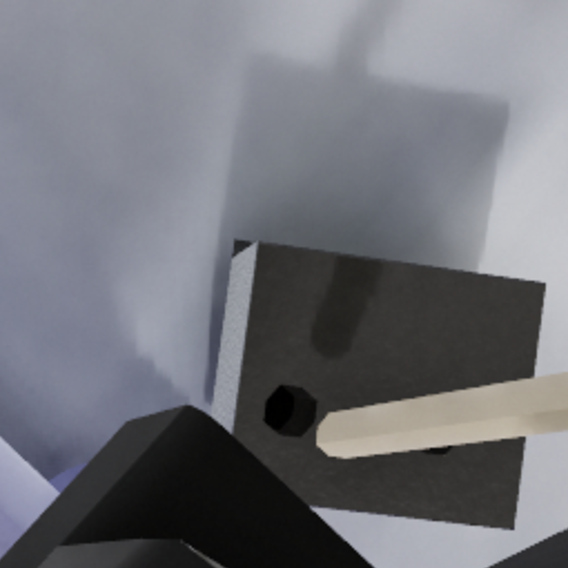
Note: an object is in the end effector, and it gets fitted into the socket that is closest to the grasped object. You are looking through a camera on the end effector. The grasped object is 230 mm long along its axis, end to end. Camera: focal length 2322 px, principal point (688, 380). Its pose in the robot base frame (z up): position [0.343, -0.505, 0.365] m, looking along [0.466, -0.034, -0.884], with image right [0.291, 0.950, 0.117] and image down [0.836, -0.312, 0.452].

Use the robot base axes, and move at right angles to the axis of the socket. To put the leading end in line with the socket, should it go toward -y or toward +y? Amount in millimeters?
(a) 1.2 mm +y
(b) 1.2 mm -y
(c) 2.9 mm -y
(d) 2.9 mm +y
c
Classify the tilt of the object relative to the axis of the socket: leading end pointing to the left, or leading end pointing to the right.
Left
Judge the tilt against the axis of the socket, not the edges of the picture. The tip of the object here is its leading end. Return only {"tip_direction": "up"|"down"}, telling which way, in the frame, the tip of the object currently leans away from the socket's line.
{"tip_direction": "down"}
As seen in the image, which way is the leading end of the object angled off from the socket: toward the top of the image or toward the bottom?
bottom
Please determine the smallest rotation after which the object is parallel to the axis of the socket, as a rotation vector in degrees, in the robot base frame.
[13, 0, 5]
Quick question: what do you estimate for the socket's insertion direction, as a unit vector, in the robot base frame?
[0.37, -0.27, -0.89]
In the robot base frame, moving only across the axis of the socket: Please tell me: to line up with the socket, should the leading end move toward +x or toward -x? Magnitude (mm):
4.1 mm -x
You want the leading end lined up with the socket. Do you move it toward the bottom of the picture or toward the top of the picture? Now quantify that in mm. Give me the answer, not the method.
2.9 mm up
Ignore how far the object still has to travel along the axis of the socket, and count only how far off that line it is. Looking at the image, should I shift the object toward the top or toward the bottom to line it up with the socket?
Shift it toward the top of the image.
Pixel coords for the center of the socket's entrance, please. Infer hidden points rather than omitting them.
(290, 411)
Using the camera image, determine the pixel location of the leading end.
(335, 435)
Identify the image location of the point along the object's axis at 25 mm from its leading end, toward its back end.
(402, 425)
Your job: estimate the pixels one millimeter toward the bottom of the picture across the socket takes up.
7.1
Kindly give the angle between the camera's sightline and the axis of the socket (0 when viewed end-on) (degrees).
5
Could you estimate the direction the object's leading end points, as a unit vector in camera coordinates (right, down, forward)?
[-0.47, 0.07, 0.88]
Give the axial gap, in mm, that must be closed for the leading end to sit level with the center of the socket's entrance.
Hard to tell when looking along the axis: probably 6 to 40 mm. A look from the side would settle it.
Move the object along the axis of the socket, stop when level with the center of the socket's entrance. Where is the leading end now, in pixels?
(320, 431)
